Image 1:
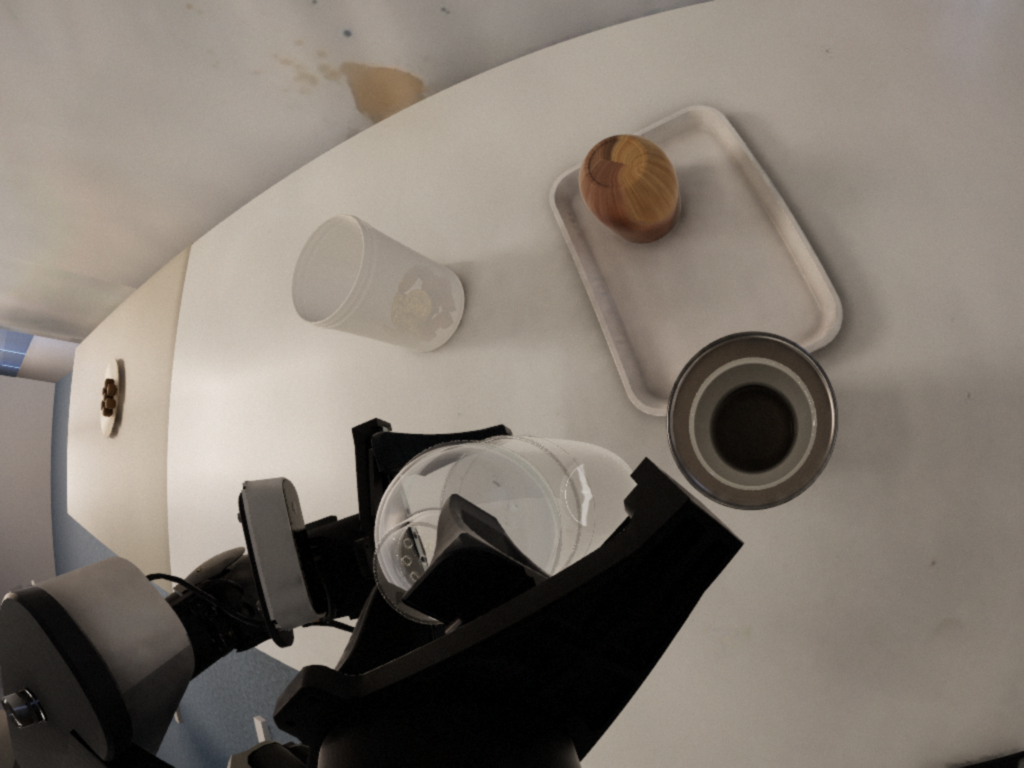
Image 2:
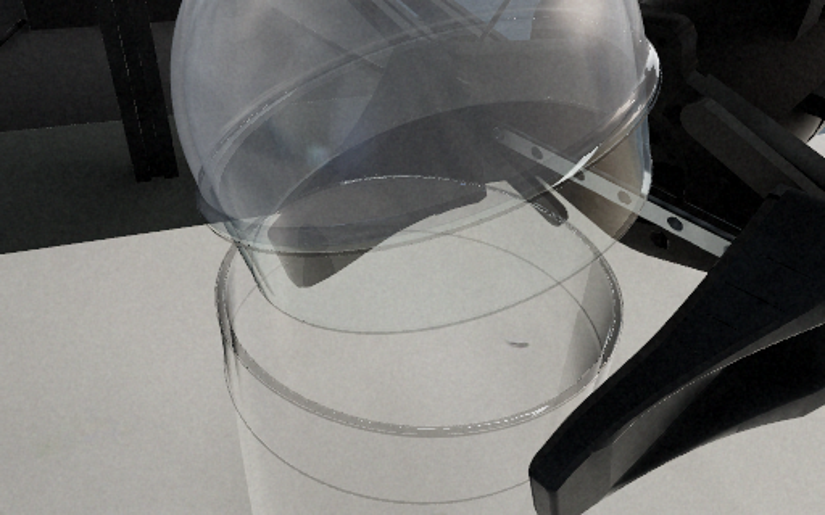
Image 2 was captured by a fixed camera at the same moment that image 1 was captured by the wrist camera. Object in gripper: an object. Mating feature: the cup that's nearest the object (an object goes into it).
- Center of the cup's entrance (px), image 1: (504, 516)
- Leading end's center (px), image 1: (479, 523)
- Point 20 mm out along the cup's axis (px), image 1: (484, 520)
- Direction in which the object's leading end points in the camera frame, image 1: [0.20, 0.03, 0.98]
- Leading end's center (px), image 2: (440, 193)
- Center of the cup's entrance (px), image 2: (420, 273)
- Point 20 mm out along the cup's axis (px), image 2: (425, 194)
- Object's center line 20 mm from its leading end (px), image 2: (412, 103)
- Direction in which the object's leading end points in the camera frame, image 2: [0.28, 0.78, 0.56]
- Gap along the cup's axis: 18.9 mm
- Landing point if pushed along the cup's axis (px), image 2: (434, 266)
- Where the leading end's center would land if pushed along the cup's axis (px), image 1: (498, 518)

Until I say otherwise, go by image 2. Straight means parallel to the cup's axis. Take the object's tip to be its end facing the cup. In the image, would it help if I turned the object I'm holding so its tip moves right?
No

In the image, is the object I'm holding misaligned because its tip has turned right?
Yes

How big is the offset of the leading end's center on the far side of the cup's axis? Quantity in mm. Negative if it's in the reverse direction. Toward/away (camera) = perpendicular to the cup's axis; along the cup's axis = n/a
3.0

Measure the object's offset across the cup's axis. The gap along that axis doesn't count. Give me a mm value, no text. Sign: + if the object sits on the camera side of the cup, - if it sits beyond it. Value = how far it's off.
-3.0
